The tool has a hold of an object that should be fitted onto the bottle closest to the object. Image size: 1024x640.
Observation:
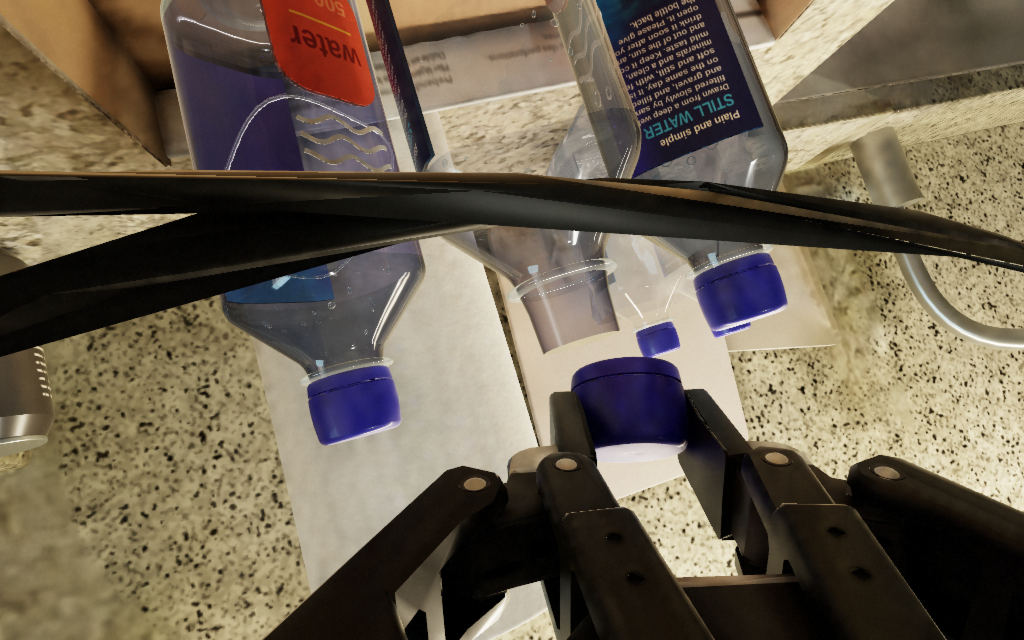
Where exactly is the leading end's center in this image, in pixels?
[624, 374]

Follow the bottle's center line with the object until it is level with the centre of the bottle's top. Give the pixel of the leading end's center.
[610, 332]

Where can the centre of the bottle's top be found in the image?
[581, 343]

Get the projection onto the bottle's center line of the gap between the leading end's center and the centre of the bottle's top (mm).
11.9 mm

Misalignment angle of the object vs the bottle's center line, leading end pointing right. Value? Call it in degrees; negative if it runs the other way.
+12

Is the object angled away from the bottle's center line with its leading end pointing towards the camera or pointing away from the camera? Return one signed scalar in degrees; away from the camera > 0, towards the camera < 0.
+17

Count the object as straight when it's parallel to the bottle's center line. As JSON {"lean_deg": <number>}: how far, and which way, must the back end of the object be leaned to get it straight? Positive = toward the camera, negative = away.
{"lean_deg": -17}

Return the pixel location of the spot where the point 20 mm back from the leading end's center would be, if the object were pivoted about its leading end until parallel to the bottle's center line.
[647, 445]

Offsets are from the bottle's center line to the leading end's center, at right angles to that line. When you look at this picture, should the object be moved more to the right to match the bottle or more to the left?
left

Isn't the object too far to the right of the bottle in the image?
Yes

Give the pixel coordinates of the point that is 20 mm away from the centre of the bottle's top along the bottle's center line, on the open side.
[603, 411]

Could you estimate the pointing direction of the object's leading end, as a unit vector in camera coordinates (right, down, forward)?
[-0.02, -0.92, 0.40]

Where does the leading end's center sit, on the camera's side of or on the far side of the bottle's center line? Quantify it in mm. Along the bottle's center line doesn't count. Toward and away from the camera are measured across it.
Hard to tell from this view: probably between 14.0 mm to the camera's side and 1.0 mm to the far side. A closer look or another angle would help.
